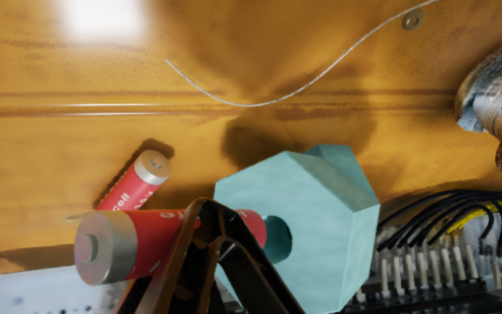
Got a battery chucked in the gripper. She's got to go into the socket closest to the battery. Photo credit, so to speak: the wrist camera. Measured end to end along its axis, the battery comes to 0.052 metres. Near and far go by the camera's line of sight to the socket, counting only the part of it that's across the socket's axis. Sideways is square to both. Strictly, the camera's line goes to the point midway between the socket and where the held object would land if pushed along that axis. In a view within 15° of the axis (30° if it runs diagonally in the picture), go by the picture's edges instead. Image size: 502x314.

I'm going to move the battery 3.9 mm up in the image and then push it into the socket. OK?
No. That move goes the wrong way. Tilt the battery's back end 6° down in the image and 6° closer to the camera, pivoting on its leading end. Move the battery 3.9 mm down in the image. Then push it straight in.
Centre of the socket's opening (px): [270, 239]
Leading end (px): [249, 232]
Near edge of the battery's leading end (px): [267, 226]
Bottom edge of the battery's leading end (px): [254, 256]
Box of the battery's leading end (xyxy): [231, 209, 268, 256]
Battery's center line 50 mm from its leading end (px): [92, 247]
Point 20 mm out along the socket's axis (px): [239, 249]
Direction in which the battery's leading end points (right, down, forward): [0.60, 0.12, 0.79]
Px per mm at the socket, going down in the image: 3.1
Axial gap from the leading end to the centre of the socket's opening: 12.0 mm
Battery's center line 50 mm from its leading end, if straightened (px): [111, 267]
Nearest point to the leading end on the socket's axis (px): [252, 244]
